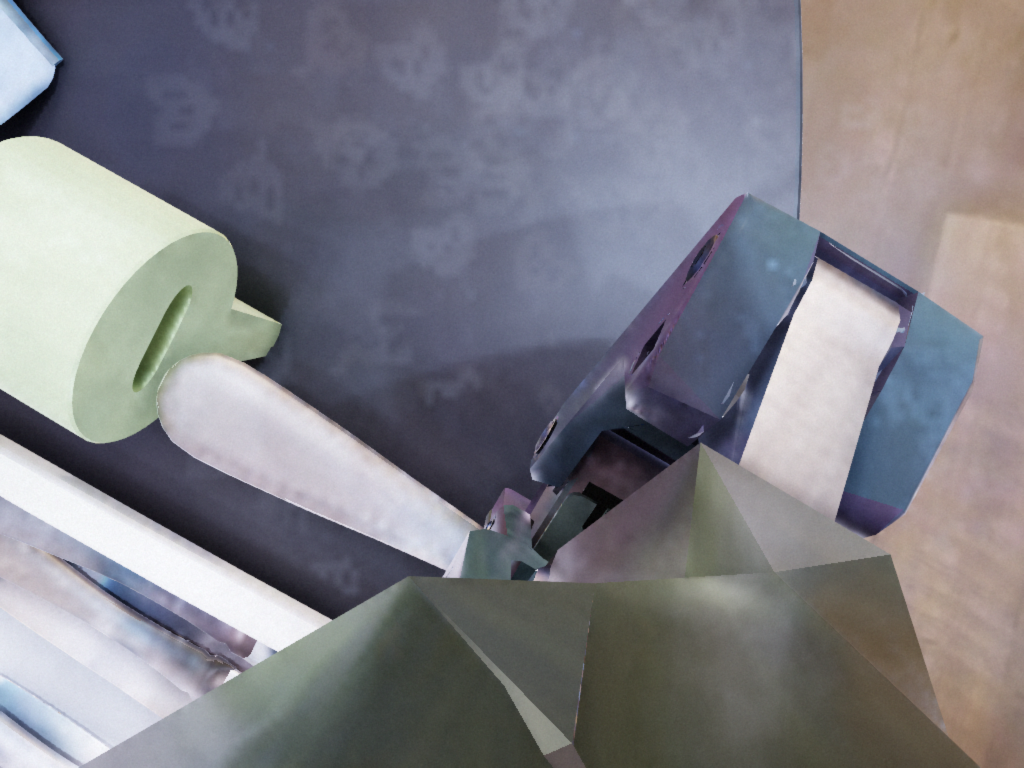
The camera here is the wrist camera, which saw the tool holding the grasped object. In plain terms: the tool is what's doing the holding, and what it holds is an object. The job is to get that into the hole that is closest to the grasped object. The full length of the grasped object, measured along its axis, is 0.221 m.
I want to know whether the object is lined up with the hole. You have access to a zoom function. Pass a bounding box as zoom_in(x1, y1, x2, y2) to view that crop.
zoom_in(0, 170, 510, 680)
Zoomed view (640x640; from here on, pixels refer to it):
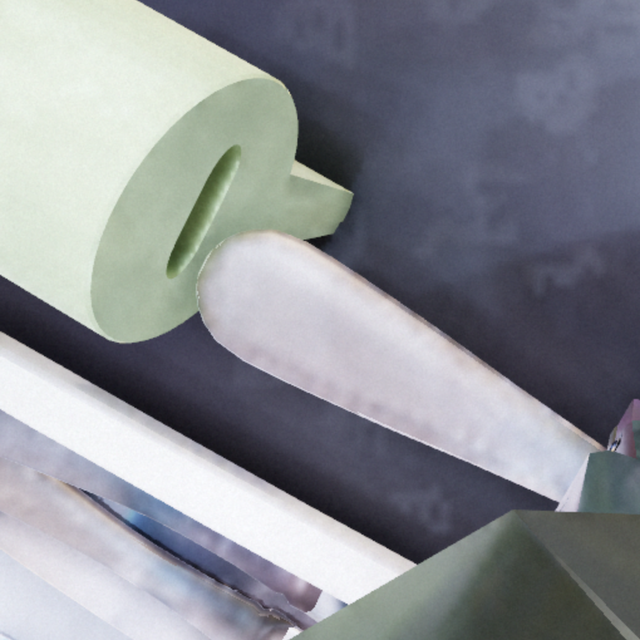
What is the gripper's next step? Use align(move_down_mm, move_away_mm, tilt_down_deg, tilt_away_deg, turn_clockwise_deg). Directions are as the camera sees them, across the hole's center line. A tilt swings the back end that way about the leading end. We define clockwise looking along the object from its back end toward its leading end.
align(-6.4, -4.9, 1, -9, 0)
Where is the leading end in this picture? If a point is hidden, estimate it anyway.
(204, 261)
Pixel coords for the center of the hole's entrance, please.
(203, 212)
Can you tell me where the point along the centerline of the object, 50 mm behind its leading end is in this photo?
(486, 421)
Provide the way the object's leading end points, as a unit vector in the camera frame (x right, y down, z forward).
[-0.87, -0.50, -0.04]
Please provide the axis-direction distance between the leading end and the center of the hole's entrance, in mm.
2.1 mm
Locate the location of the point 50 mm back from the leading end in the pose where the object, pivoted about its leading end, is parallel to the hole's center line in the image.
(480, 423)
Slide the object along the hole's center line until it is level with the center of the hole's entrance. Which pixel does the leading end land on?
(193, 255)
